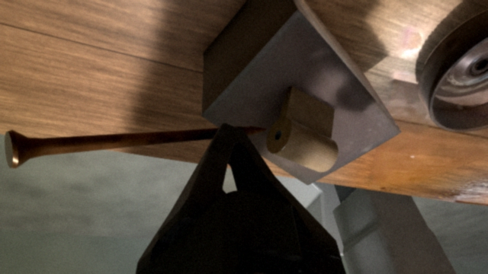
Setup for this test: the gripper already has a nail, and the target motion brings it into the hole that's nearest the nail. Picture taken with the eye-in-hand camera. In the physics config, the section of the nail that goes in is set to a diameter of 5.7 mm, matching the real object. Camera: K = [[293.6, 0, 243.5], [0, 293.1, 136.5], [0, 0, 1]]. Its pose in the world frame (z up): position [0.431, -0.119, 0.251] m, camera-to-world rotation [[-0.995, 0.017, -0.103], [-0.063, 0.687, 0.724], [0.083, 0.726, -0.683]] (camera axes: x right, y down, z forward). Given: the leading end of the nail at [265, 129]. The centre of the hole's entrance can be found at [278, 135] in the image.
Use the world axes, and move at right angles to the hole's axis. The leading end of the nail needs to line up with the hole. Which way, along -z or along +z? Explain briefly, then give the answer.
Move down in the image ≈ 0.3 mm, along [0.41, 0.69, 0.60]
Move farther from the camera ≈ 2.4 mm, along [0.30, 0.51, -0.80]
z: 0.3 × 0.6 + 2.4 × -0.8 = -1.7 mm
So: -z
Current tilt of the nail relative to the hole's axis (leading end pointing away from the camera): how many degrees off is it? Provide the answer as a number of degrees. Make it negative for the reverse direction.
25
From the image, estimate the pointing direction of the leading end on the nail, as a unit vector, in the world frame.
[-0.74, 0.45, -0.50]
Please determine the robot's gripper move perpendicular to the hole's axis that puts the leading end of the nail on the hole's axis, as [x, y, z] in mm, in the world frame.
[0.9, 1.5, -1.8]
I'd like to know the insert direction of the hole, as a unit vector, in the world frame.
[-0.86, 0.51, 0.00]
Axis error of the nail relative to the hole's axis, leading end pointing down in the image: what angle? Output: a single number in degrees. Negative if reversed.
-17
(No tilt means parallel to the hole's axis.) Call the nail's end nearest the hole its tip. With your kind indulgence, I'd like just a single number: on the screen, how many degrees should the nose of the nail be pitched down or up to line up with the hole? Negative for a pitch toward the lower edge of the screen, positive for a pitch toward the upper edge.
-17°
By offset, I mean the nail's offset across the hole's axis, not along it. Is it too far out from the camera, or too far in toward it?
Too far in toward the camera, 2.4 mm.
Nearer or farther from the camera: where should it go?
farther
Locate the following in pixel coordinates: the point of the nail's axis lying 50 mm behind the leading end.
[205, 134]
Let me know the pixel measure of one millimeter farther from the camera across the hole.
0.8
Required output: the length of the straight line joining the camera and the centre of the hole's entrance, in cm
19.7 cm
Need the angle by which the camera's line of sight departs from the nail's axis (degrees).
38 degrees
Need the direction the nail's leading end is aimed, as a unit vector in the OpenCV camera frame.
[0.67, -0.07, 0.74]
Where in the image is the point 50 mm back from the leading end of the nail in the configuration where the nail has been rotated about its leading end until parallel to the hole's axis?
[194, 98]
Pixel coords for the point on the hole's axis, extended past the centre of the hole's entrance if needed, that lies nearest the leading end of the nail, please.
[263, 129]
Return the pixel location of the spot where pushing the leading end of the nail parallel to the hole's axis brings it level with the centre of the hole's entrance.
[280, 135]
